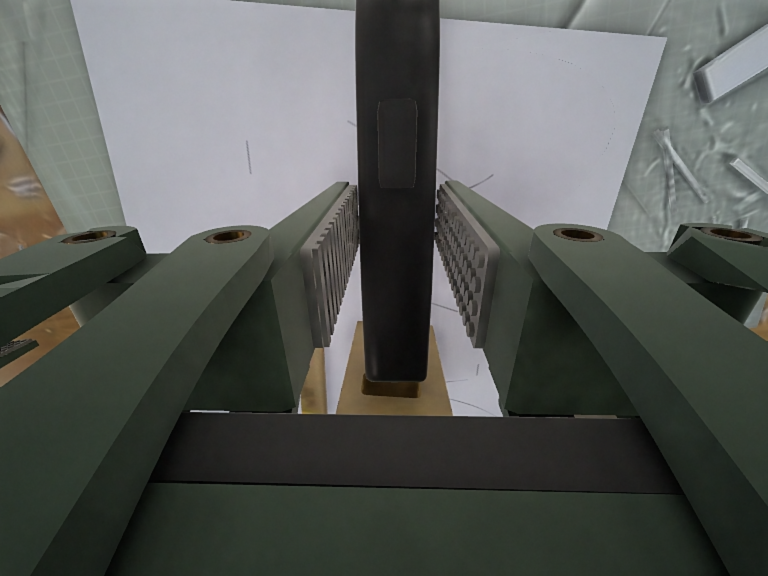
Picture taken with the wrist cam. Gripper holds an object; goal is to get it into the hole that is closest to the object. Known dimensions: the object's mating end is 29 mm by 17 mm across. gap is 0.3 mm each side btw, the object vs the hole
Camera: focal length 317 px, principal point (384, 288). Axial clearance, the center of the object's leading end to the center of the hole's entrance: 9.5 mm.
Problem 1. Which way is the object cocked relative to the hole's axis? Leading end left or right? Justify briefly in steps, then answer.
Leading end at (396, 371)
50 mm back along its center line: (396, 278)
If it were straight, that would be at (403, 274)
The difference has a component of 7.2 px left
At about 2.37 px/mm, that's 7.2 / 2.37 = 3.0 mm
Its back end leans asin(3.0 / 50) = 3° that way, so its leading end points right
Answer: right

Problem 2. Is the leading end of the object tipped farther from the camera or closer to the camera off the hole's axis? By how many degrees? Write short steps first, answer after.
Leading end at (396, 371)
50 mm back along its center line: (396, 278)
If it were straight, that would be at (403, 274)
The difference has a component of 3.4 px closer to the camera
At about 0.8 px/mm, that's 3.4 / 0.8 = 4.2 mm
Its back end leans asin(4.2 / 50) = 5° that way, so its leading end points farther from the camera
Answer: farther, 5°

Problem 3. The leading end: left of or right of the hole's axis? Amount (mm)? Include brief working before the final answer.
Leading end at (396, 371), hole at (391, 384)
Gap along the axis ≈ 9.5 mm
Pushed straight in, it lands at (394, 386)
Its miss has a component of 3.7 px right
Scale that way ≈ 2.0 px/mm
Offset = 3.7 / 2.0 = 1.8 mm
Answer: right, 1.8 mm

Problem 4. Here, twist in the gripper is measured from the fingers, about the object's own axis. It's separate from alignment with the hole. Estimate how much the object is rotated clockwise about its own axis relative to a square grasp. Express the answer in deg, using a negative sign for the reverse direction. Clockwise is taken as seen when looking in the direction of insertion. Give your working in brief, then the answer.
Across its leading end, its midline runs from (367, 371) to (425, 371)
Square in the fingers, that would run from (367, 370) to (425, 371)
So it's rolled about 0°
Answer: 0

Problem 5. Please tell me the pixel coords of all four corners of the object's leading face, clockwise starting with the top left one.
(368, 359), (423, 360), (426, 383), (365, 383)

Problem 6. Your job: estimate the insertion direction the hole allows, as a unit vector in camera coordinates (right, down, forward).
[-0.05, 0.93, 0.38]

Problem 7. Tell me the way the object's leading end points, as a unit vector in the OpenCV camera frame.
[0.02, 0.89, 0.45]
